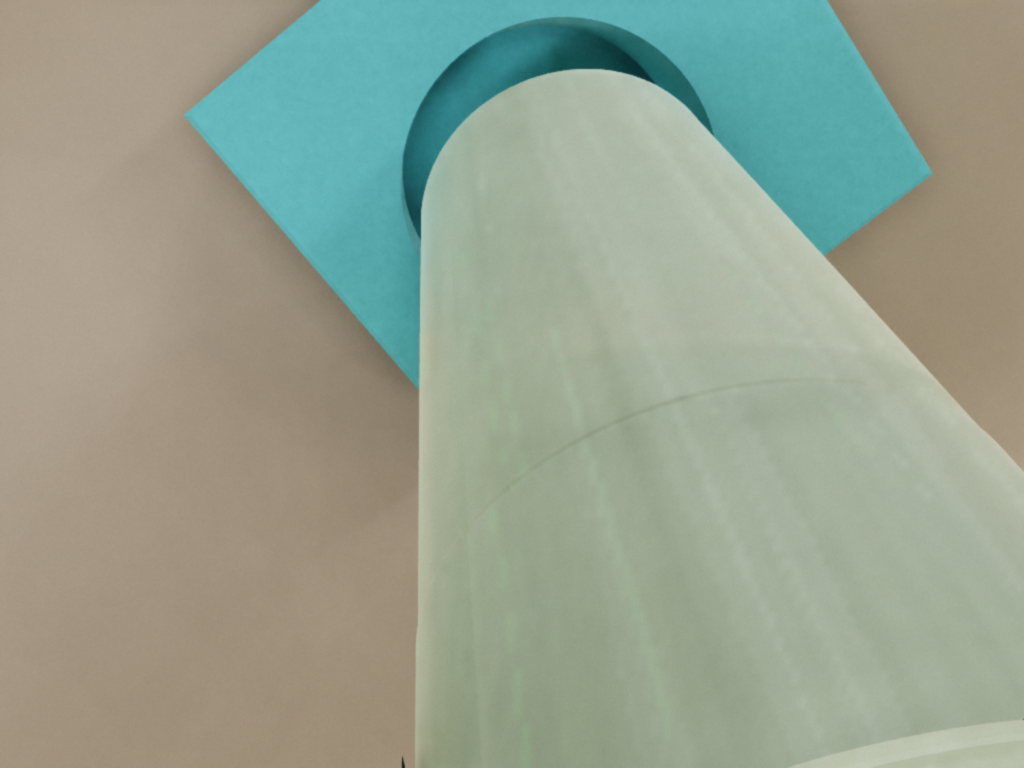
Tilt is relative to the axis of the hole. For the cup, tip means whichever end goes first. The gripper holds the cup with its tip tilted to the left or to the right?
The tip is tilted to the left.

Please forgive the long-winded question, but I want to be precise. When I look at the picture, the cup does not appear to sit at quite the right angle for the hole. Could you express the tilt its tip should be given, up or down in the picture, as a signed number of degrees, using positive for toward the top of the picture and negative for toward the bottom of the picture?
-21.5°

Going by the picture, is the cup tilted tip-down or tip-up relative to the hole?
tip-up

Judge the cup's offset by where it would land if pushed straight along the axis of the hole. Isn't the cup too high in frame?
No

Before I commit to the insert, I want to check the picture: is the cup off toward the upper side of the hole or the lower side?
It's off toward the lower side in the picture.
